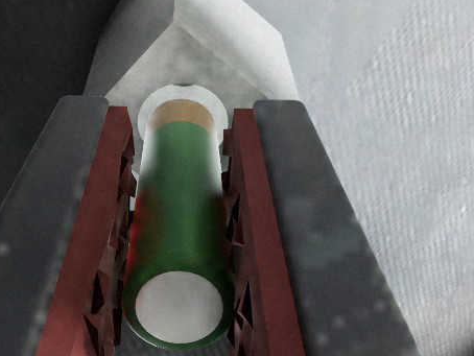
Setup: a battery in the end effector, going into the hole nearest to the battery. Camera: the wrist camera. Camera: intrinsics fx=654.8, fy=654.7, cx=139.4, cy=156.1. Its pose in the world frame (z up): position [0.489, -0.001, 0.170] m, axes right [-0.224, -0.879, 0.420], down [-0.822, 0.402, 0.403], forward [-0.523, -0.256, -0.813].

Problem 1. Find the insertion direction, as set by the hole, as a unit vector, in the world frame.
[0.00, -0.49, -0.87]
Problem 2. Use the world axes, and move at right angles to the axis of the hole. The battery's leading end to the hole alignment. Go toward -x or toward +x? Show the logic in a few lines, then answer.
Move to the right ≈ 0.2 mm, along [-0.21, -0.85, 0.48]
Move away from the viewer ≈ 2.2 mm, along [-0.98, 0.18, -0.10]
x: 0.2 × -0.21 + 2.2 × -0.98 = -2.2 mm
Answer: -x
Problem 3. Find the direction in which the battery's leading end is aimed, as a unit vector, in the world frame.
[-0.16, -0.45, -0.88]
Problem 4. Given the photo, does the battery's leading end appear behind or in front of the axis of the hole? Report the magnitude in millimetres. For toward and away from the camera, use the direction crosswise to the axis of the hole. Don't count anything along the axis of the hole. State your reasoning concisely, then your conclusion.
Leading end at (181, 127), hole at (182, 123)
Gap along the axis ≈ 4.7 mm
Pushed straight in, it lands at (181, 111)
Its miss has a component of 11.9 px toward the viewer
Scale that way ≈ 5.55 px/mm
Offset = 11.9 / 5.55 = 2.1 mm
Answer: In front, 2.1 mm
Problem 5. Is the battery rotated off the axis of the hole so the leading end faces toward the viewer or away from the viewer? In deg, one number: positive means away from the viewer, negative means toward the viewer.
10
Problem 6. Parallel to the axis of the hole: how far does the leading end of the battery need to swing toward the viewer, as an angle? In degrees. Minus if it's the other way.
10
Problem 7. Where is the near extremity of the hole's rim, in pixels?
(183, 83)
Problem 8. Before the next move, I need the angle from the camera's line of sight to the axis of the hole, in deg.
30 deg
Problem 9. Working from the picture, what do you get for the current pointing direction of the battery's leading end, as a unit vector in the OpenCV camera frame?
[0.06, -0.40, 0.91]
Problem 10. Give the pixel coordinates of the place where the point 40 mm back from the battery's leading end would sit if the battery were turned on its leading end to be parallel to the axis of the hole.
(175, 334)
